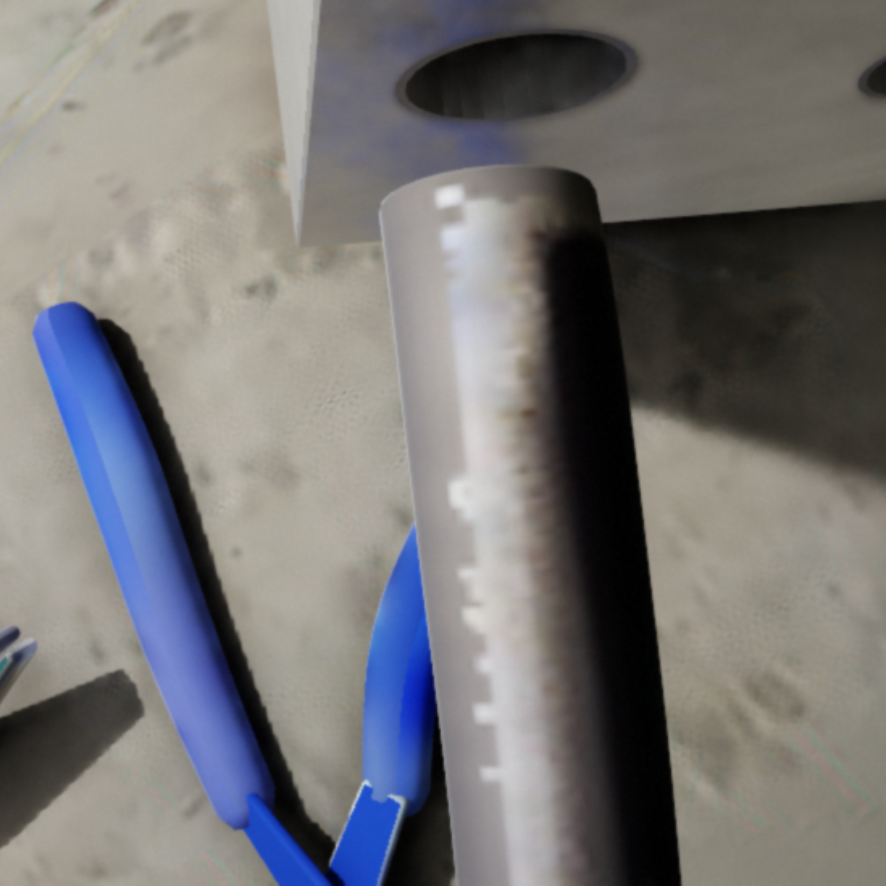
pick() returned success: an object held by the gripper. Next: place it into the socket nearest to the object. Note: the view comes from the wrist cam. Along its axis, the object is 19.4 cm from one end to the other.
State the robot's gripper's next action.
Move the object 3.9 mm right and 1.7 mm to the far side. Then slide it straight in.

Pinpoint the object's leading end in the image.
x=486, y=193

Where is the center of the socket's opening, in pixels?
x=516, y=81

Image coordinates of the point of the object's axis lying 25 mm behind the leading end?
x=524, y=488

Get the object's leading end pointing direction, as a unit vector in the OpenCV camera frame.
[-0.13, -0.99, 0.08]

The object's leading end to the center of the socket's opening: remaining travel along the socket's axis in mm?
10.0 mm

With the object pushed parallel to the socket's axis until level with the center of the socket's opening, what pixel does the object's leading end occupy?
x=470, y=80
